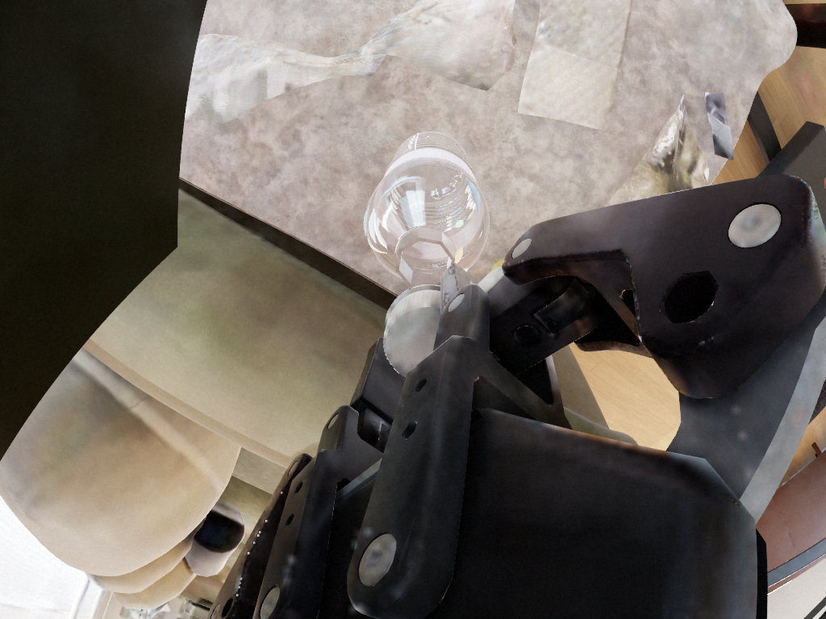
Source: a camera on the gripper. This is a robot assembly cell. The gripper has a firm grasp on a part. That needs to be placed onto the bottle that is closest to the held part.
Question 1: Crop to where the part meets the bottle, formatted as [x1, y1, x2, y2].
[330, 190, 540, 400]
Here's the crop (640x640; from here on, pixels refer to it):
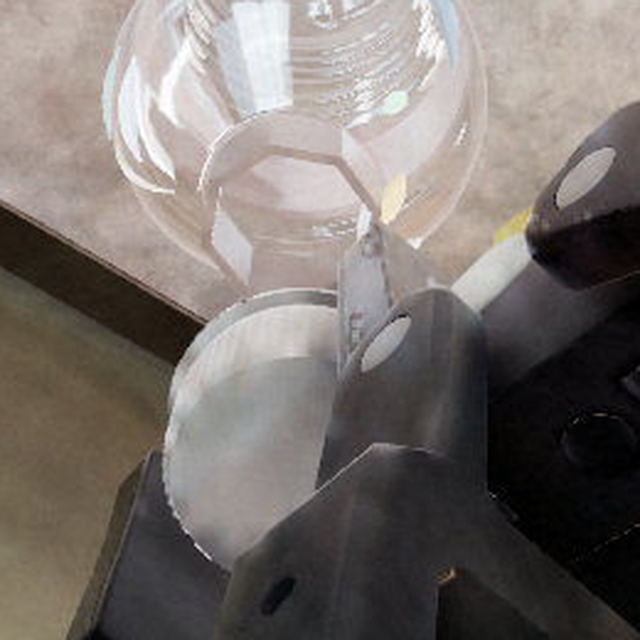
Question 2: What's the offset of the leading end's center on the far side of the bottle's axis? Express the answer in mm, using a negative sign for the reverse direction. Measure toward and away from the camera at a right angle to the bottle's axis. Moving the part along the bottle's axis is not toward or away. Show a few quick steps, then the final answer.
Leading end at [303, 416], bottle at [290, 228]
Gap along the axis ≈ 30.7 mm
Pushed straight on, it lands at [308, 281]
Its miss has a component of 51.9 px away from the camera
Scale that way ≈ 6.6 px/mm
Offset = 51.9 / 6.6 = 7.9 mm
Answer: +7.9
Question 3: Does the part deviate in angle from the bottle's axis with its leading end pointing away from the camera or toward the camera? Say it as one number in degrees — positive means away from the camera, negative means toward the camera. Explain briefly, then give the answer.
If it were straight, the part would be seen about 36° from end-on
It's seen about 24° from end-on
Its back end leans 36 - 24 = 12° toward the camera, so its leading end points away from the camera
Answer: +12
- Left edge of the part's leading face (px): [168, 409]
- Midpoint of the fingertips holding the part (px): [309, 411]
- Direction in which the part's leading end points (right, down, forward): [0.05, -0.37, 0.93]
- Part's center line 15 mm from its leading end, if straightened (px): [300, 502]
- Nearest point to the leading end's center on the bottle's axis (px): [282, 356]
